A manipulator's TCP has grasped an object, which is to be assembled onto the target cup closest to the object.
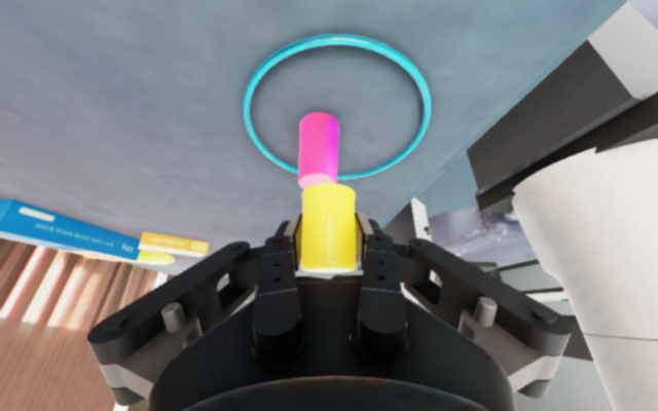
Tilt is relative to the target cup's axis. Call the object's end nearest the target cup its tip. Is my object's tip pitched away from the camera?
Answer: No.
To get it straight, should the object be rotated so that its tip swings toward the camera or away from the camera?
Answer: Away from the camera
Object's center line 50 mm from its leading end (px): (328, 268)
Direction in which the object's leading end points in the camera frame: [0.00, -0.93, 0.36]
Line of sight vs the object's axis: 66°
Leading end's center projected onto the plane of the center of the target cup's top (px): (328, 183)
